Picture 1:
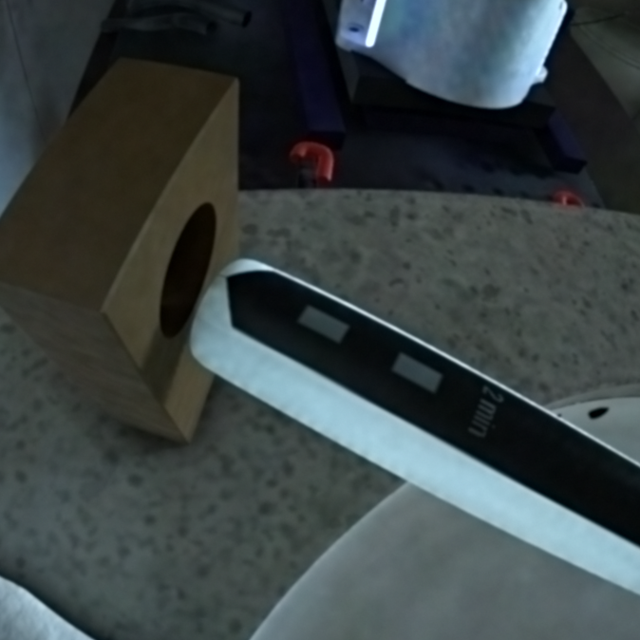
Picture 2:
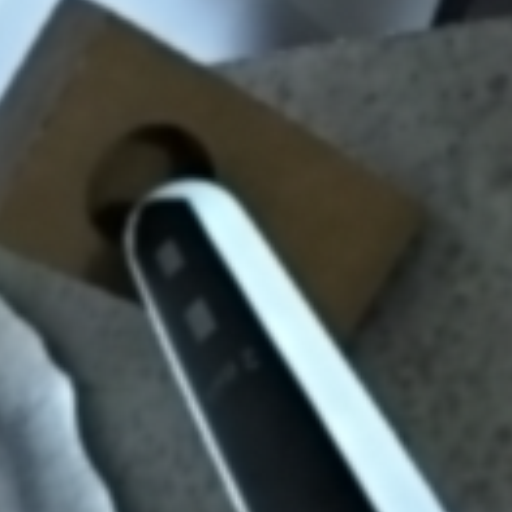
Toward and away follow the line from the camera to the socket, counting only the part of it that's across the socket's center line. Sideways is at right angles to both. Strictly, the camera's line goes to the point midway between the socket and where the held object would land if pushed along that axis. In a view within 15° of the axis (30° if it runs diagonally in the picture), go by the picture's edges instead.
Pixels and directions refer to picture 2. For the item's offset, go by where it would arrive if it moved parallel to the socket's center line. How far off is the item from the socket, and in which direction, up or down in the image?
2 mm down

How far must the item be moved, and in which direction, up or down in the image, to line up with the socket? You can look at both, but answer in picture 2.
2 mm up

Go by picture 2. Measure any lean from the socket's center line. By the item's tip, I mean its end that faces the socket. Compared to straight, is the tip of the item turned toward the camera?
No

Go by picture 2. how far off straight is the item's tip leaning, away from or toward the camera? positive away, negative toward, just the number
+2°

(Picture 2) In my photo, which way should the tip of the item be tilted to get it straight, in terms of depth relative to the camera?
Toward the camera

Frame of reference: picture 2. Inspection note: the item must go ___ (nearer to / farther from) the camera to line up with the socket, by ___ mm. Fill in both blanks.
Nearer to, 7 mm

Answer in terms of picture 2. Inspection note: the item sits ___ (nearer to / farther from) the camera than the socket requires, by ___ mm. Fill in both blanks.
Farther from, 7 mm

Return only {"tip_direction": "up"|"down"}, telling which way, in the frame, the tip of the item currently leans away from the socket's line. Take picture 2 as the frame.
{"tip_direction": "up"}

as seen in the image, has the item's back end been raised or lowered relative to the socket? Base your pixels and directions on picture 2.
it's been lowered.
